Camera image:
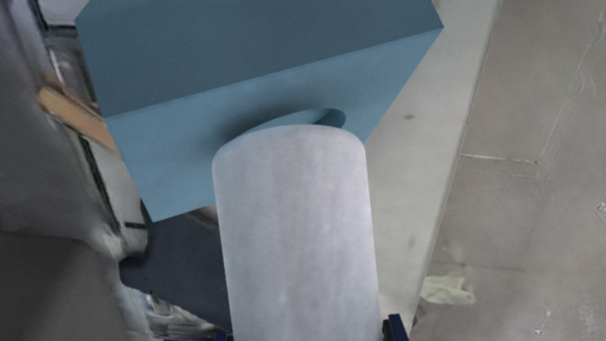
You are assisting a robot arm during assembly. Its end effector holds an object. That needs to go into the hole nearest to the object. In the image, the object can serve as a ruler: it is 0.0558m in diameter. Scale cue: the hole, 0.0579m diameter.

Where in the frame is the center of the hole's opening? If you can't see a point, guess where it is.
x=280, y=142
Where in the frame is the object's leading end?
x=287, y=150
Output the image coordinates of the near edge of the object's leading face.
x=279, y=122
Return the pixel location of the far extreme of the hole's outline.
x=287, y=159
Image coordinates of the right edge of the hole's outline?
x=346, y=117
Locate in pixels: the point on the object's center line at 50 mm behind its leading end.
x=303, y=287
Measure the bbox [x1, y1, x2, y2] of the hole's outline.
[212, 108, 345, 171]
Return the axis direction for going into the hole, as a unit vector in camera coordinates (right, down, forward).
[-0.34, -0.91, 0.24]
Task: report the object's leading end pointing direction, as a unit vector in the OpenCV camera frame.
[-0.11, -0.94, 0.32]
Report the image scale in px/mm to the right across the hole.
2.4
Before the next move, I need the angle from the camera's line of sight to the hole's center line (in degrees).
72.6°
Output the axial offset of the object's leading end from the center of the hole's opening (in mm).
11.7 mm
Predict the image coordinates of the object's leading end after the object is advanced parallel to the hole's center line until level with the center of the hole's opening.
x=277, y=122
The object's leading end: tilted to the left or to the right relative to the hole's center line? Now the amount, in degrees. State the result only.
Right, 13.2°
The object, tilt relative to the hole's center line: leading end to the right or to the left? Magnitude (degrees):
Right, 13.2°
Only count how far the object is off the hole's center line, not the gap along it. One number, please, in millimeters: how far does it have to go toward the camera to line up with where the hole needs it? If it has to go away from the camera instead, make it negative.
-24.3 mm
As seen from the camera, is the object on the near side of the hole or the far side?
near
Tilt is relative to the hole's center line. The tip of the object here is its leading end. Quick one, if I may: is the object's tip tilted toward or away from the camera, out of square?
Away
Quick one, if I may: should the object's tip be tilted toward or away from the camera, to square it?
Toward
